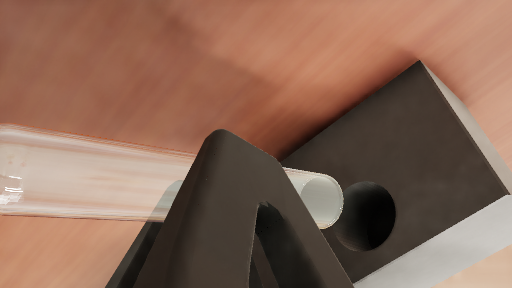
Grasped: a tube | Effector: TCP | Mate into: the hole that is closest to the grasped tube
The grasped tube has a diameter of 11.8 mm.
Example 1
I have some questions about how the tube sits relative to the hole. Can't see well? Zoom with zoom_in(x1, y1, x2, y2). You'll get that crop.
zoom_in(290, 138, 440, 288)
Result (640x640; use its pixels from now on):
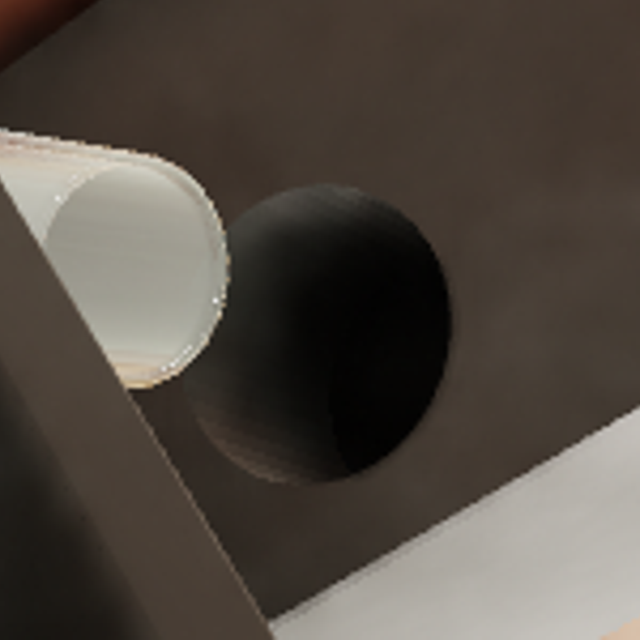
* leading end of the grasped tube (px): (128, 270)
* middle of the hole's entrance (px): (309, 332)
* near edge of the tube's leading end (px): (223, 308)
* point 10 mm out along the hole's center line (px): (216, 293)
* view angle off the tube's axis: 34°
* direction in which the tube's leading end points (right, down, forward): [0.64, 0.14, 0.75]
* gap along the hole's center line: 15.4 mm
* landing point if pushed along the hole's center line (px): (277, 330)
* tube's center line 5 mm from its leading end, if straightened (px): (73, 248)
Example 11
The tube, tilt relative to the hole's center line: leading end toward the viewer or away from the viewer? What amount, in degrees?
away, 2°
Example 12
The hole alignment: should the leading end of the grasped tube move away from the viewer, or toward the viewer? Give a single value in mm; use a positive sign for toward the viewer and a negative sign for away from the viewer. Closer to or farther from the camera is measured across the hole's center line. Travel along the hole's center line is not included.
1.9
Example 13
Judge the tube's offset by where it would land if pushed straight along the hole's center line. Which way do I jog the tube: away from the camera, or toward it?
toward
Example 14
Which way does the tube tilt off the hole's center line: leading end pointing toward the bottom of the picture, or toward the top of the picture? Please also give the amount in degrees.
up, 9°
